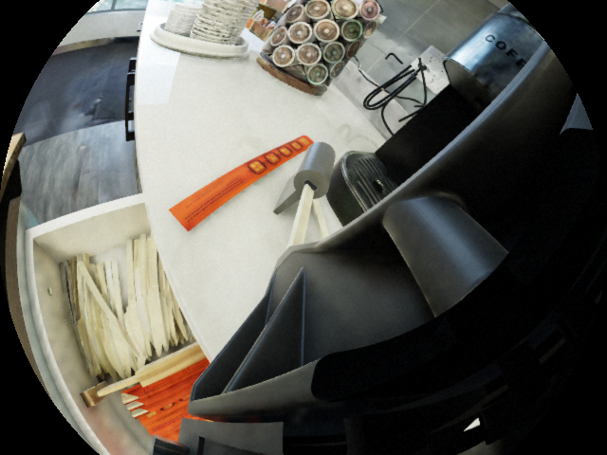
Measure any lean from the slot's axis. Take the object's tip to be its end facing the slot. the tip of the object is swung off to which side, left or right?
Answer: left
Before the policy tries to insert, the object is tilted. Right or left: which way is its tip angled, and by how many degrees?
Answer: Left, 3 degrees
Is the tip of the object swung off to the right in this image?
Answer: No.
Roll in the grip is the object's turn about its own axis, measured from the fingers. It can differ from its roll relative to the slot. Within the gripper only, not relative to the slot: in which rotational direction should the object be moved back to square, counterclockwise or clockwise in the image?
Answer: Counterclockwise
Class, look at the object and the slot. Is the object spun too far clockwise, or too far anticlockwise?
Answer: clockwise
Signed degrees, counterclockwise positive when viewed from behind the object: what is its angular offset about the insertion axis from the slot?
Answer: -14
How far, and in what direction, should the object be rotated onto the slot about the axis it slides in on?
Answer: 14 degrees counterclockwise
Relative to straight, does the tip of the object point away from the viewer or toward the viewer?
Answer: away
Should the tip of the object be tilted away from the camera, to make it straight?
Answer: No
